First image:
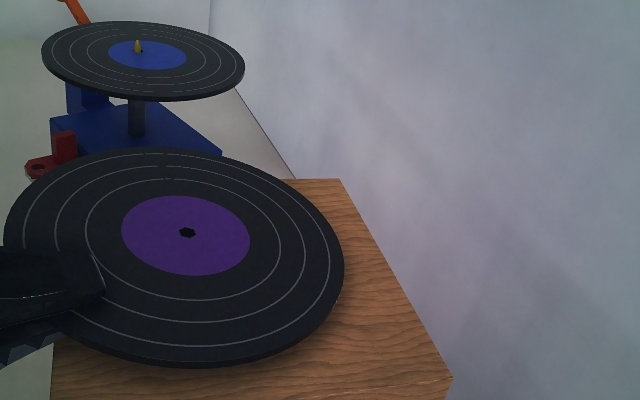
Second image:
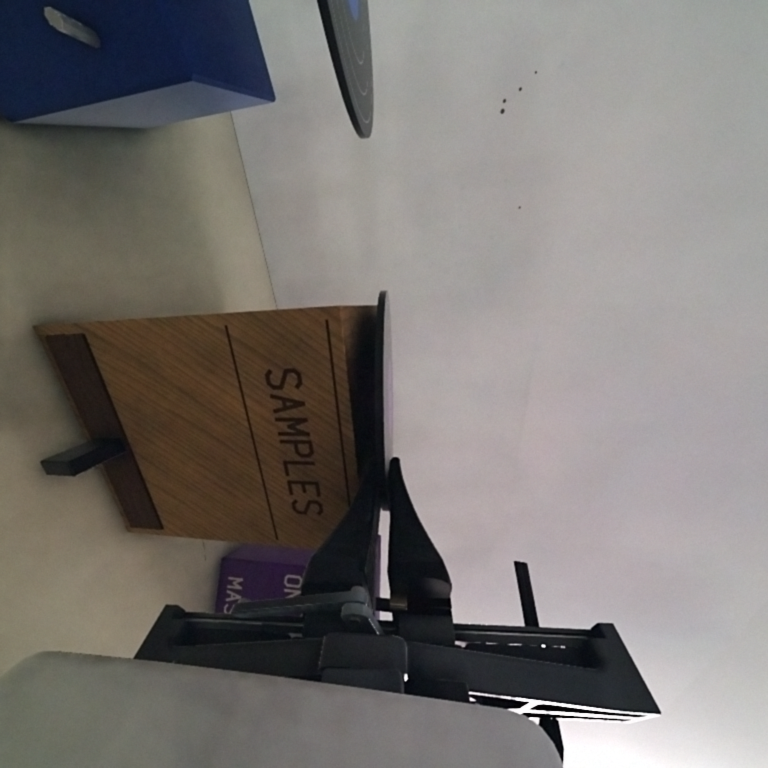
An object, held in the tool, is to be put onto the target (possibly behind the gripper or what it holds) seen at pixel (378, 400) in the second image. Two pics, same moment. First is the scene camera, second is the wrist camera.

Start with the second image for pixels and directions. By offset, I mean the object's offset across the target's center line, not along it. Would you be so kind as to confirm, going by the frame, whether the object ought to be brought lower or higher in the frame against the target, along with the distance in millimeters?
Lower, 2 mm

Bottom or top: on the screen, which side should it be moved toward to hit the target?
bottom

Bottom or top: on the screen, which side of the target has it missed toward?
top

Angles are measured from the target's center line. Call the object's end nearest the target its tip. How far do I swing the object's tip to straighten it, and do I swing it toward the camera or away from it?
5°, away from the camera

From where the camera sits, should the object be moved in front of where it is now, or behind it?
behind
